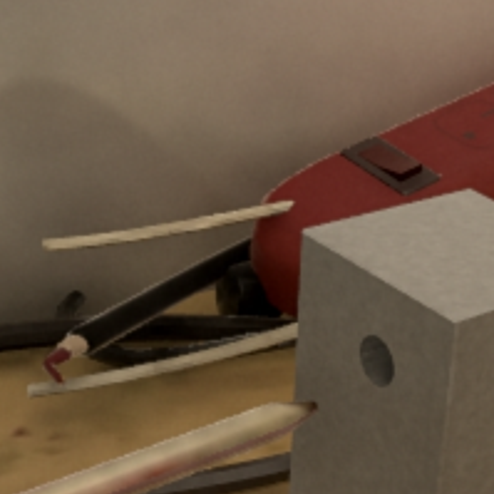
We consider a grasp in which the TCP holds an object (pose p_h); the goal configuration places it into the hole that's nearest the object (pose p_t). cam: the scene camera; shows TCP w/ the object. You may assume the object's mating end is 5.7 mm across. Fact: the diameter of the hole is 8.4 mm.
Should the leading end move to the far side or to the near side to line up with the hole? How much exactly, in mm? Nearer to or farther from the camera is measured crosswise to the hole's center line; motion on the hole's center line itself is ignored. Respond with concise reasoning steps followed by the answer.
Leading end at (314, 406), hole at (376, 361)
Gap along the axis ≈ 7.9 mm
Pushed straight in, it lands at (353, 392)
Its miss has a component of 32.3 px to the far side
Scale that way ≈ 3.6 px/mm
Offset = 32.3 / 3.6 = 9.0 mm
So: 9.0 mm to the near side
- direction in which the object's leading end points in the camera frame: [0.66, -0.22, 0.71]
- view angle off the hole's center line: 55°
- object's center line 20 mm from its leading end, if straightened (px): (204, 445)
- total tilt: 6°
